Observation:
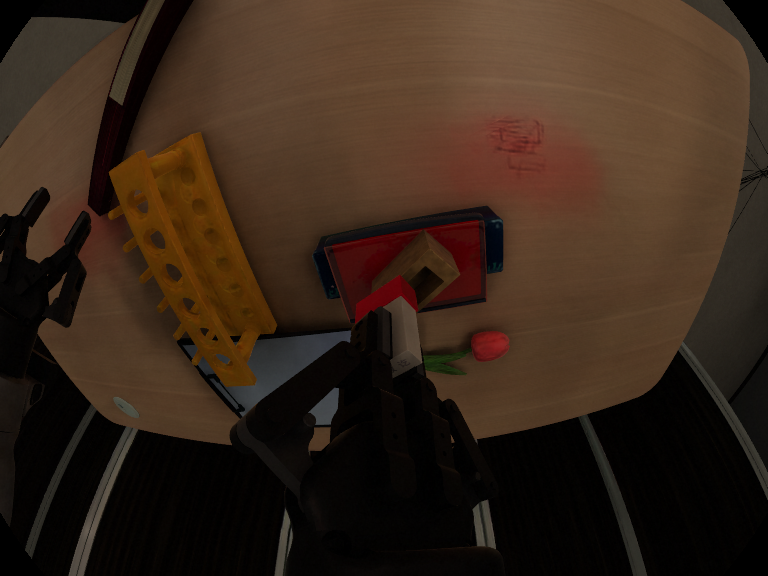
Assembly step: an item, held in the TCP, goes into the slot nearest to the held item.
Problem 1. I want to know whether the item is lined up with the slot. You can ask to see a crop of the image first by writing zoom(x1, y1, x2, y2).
zoom(290, 220, 480, 410)
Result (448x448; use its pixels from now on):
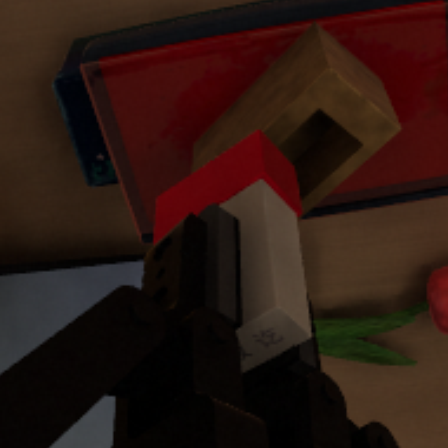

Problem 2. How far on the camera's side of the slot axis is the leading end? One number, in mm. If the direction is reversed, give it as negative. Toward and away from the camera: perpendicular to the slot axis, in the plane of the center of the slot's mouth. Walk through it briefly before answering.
Leading end at x=224, y=182, slot at x=295, y=169
Gap along the axis ≈ 10.0 mm
Pushed straight in, it lands at x=224, y=163
Its miss has a component of 12.9 px toward the camera
Scale that way ≈ 2.77 px/mm
Offset = 12.9 / 2.77 = 4.7 mm
Answer: 4.7

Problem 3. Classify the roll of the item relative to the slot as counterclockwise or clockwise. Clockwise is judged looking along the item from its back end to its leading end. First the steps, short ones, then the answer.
Across its leading end, its midline runs from x=174, y=214 to x=277, y=147
Matched to the slot, that would run from x=183, y=221 to x=269, y=140
So it's rolled about 11° clockwise
Answer: clockwise

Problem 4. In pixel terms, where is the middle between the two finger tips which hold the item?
x=231, y=271

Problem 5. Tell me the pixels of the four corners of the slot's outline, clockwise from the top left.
x=228, y=193, x=319, y=107, x=364, y=144, x=274, y=224

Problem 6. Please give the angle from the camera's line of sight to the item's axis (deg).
36

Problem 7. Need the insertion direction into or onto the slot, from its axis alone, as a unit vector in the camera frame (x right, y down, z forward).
[-0.01, -0.55, 0.84]

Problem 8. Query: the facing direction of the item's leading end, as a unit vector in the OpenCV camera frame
[-0.02, -0.57, 0.82]

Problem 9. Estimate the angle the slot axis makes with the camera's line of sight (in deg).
35

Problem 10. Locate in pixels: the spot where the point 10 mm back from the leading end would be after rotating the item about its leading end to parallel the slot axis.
x=225, y=203
